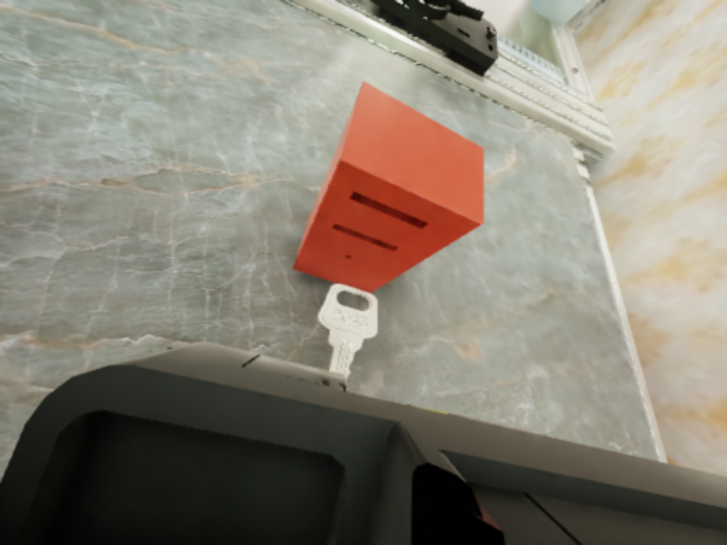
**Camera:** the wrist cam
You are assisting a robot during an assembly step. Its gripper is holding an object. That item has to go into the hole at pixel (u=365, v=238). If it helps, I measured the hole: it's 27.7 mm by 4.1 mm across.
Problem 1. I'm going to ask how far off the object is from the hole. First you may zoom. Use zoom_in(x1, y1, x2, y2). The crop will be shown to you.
zoom_in(230, 160, 490, 420)
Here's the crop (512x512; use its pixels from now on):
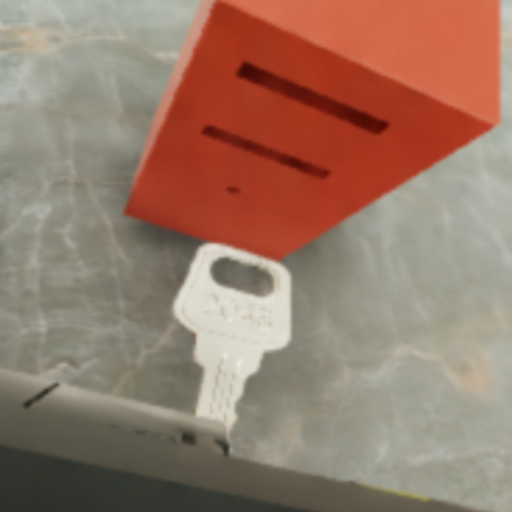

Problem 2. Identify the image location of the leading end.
[247, 253]

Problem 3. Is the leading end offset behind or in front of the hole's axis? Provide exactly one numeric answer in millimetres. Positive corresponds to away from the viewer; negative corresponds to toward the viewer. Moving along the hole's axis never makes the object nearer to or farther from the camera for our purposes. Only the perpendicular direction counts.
13

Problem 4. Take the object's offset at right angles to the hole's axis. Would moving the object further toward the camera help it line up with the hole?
Yes

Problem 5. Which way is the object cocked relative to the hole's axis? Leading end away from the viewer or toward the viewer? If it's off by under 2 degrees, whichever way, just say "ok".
ok

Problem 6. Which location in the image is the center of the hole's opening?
[267, 153]

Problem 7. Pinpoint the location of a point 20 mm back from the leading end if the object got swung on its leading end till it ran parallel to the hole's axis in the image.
[227, 346]

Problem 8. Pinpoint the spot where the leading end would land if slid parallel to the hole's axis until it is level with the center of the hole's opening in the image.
[262, 183]

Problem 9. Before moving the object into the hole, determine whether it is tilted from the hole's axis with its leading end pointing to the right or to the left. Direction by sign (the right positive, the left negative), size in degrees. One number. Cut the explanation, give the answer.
-0.1

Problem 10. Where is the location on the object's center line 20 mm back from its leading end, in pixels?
[228, 346]

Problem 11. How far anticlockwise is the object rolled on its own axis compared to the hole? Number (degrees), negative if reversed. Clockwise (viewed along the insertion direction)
-1.2
